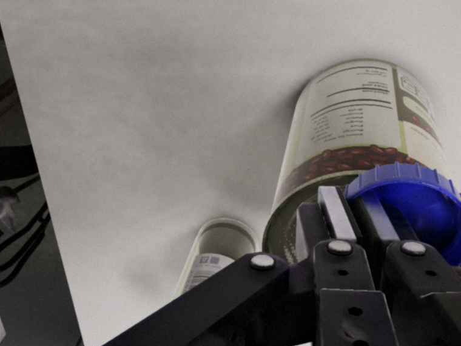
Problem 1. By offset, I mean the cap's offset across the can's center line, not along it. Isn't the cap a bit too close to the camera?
Yes

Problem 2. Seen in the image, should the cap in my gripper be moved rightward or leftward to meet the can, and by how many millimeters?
Leftward, 12.8 mm

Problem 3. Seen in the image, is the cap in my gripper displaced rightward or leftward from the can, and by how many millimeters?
Rightward, 12.8 mm

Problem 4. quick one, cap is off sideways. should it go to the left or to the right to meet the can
to the left

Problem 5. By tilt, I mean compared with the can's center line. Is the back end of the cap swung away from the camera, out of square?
No

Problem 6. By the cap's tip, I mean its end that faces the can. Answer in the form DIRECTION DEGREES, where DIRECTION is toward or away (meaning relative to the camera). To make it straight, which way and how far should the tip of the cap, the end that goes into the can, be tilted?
toward 2
